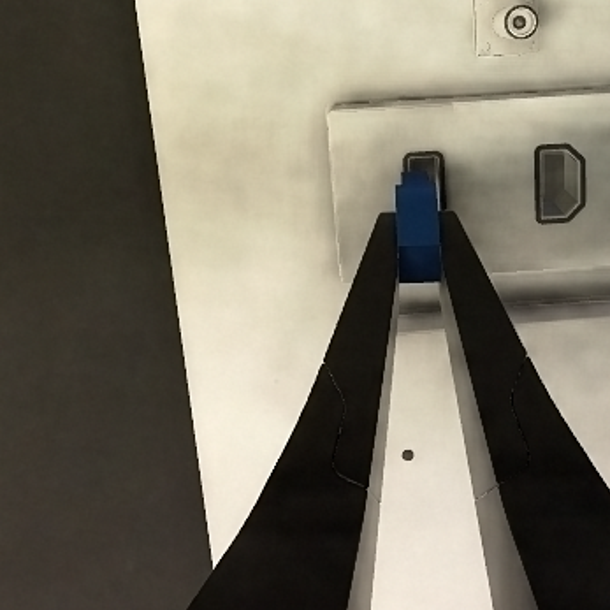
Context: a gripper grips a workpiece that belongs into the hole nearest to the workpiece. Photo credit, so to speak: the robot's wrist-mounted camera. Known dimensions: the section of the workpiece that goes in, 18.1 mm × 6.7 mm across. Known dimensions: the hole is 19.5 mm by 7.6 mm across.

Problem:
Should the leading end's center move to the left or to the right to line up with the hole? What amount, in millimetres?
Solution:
right, 3.1 mm
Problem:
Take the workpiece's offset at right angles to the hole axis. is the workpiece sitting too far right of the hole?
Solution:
no
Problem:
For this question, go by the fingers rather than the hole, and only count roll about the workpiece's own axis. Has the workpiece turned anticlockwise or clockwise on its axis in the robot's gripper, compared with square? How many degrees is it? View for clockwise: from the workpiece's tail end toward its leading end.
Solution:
0 degrees
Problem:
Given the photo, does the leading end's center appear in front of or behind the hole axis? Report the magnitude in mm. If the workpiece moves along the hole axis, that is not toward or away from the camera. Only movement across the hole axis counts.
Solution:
behind, 0.3 mm
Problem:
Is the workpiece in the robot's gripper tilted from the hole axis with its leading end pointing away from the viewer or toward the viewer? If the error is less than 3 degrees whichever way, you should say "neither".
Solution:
toward
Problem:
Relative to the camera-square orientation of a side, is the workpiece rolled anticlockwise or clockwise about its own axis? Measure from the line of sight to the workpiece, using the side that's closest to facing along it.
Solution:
clockwise
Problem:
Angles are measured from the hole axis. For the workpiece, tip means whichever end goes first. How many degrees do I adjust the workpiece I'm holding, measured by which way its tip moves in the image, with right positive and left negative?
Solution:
-2°
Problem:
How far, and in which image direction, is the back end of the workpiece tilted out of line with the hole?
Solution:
2° to the left
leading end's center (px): [415, 202]
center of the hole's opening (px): [425, 192]
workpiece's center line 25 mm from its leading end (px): [419, 262]
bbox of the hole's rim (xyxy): [409, 157, 440, 227]
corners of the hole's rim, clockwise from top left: [409, 158], [437, 157], [440, 225], [413, 227]
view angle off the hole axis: 19 degrees
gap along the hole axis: 5.2 mm
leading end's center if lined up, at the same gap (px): [426, 199]
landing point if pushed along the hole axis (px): [414, 195]
